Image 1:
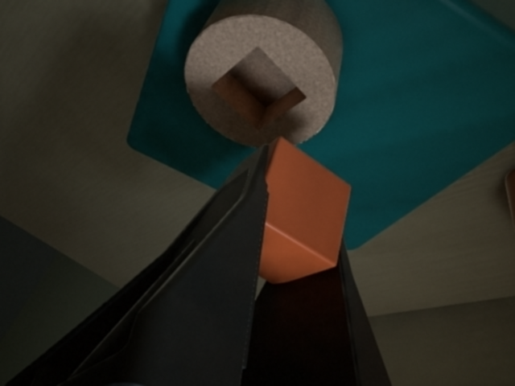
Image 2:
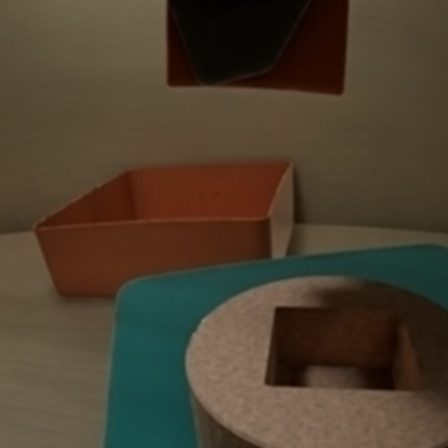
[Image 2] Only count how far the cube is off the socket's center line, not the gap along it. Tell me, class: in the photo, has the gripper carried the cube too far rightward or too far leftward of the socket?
It has carried it too far leftward.

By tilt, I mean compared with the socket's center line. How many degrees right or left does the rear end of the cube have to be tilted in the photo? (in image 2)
6° left.

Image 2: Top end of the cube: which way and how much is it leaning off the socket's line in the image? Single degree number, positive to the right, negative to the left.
6°

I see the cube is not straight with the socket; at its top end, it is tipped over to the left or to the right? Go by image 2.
It is tipped to the right.

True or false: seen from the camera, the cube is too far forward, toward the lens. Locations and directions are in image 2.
False

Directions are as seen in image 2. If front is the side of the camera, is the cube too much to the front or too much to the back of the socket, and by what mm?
Too much to the back, 14 mm.

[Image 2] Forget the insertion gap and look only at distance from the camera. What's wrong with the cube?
Too far from the camera.
